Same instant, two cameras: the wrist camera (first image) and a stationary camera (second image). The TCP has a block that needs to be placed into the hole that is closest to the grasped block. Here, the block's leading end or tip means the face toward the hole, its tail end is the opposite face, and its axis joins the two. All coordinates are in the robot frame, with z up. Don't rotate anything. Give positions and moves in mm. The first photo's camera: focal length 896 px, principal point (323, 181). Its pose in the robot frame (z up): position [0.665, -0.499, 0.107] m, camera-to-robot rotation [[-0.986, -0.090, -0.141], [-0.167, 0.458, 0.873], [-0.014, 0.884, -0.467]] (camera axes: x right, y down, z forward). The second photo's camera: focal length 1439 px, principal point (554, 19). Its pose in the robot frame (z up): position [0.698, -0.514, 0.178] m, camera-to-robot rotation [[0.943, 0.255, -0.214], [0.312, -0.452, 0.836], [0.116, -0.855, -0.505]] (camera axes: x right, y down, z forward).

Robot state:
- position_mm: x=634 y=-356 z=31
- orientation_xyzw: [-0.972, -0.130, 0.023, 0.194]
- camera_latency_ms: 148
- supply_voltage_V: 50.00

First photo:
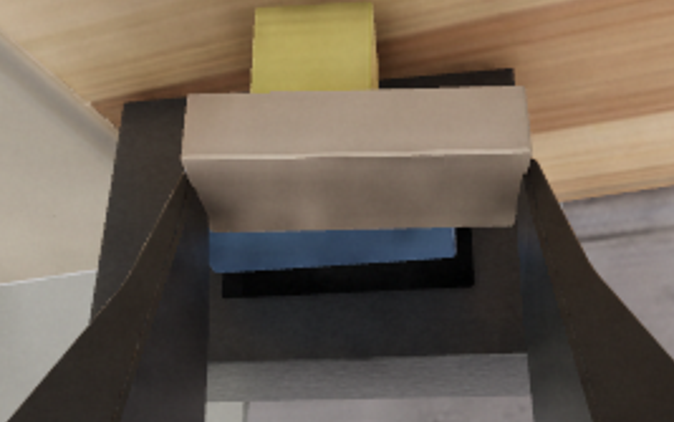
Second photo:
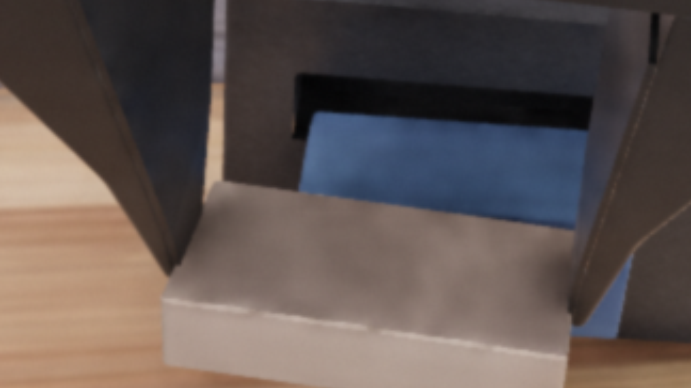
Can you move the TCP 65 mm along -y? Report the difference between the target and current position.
x=0 y=-65 z=0
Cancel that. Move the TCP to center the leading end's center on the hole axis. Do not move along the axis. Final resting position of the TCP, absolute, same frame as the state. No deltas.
x=643 y=-352 z=28
